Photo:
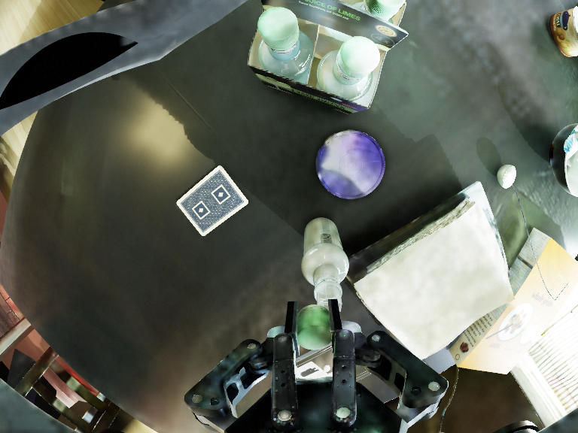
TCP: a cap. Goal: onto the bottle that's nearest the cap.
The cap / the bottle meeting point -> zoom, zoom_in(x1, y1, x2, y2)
zoom_in(260, 260, 360, 360)
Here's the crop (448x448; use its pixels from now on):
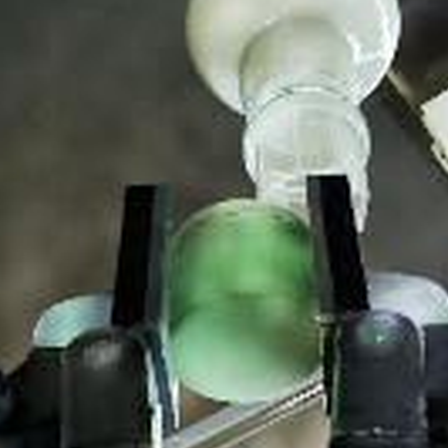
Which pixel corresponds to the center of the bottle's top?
x=312, y=211
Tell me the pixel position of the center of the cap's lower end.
x=243, y=256
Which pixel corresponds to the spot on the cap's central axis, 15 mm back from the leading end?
x=244, y=317
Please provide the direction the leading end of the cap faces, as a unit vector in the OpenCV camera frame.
[0.06, -0.33, 0.94]
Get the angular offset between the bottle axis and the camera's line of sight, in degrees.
39
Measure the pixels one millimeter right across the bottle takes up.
5.6
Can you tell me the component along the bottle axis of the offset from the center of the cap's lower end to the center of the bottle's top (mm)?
16.0
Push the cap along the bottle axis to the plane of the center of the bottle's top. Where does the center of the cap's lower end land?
x=241, y=199
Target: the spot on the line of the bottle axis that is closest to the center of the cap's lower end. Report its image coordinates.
x=318, y=269
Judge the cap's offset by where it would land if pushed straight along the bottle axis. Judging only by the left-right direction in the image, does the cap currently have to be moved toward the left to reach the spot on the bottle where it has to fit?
No
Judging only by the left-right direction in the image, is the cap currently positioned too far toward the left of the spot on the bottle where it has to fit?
Yes
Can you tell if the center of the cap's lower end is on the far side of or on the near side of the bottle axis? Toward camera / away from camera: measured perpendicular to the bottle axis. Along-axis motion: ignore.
near side
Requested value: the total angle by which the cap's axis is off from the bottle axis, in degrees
0
